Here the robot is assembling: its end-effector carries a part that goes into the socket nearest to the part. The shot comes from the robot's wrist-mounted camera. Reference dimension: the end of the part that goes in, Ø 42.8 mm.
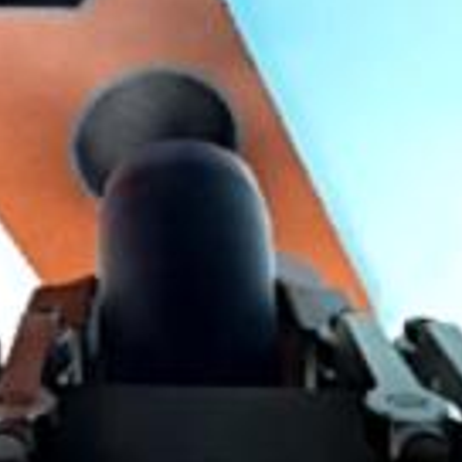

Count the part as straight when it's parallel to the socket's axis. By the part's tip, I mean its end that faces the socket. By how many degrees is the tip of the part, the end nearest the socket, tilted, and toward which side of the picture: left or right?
9° to the right
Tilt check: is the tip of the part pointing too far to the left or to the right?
right
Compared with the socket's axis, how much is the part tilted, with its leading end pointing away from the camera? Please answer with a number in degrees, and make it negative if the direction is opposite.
-9
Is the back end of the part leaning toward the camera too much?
No
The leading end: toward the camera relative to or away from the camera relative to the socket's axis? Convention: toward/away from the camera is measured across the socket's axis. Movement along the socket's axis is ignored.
Away
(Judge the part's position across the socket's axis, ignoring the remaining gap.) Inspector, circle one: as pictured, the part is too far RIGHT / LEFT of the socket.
Right
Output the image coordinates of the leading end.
[181, 196]
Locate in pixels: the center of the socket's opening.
[156, 146]
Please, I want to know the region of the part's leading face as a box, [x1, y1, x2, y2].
[105, 136, 257, 250]
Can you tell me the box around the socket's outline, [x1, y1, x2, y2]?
[76, 71, 236, 215]
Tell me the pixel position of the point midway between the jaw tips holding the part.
[183, 285]
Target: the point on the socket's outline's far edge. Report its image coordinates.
[175, 212]
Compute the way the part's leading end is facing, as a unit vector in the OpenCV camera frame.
[0.00, -0.61, 0.79]
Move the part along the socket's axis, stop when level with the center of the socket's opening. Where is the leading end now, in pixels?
[175, 176]
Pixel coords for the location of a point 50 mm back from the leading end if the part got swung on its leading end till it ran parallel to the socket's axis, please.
[215, 312]
